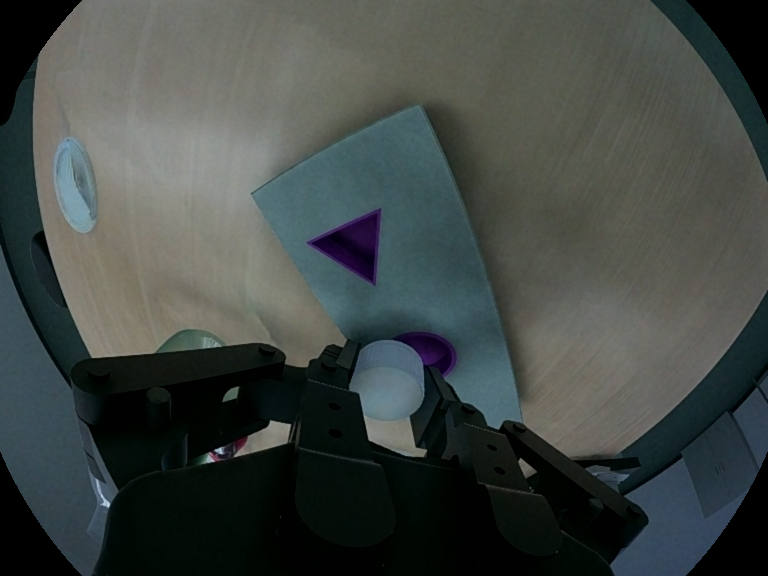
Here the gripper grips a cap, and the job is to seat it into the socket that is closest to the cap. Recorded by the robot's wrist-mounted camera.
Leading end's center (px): (388, 369)
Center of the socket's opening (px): (418, 360)
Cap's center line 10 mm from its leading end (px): (386, 383)
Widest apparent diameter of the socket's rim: 68 px
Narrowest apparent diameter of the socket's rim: 46 px
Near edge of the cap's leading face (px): (388, 339)
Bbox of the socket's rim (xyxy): [384, 335, 452, 381]
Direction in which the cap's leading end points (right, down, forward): [0.08, -0.32, 0.94]
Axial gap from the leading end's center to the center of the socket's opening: 10.5 mm
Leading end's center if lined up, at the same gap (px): (417, 377)
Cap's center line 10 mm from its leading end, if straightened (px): (386, 387)
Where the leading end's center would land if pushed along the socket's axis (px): (390, 352)
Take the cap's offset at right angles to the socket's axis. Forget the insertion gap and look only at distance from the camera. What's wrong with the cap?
Too close to the camera.
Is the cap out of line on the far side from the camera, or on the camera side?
On the camera side, 4.4 mm.
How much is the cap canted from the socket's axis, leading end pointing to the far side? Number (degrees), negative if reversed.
14.0
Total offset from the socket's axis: 14.0 mm
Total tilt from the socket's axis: 14.0°
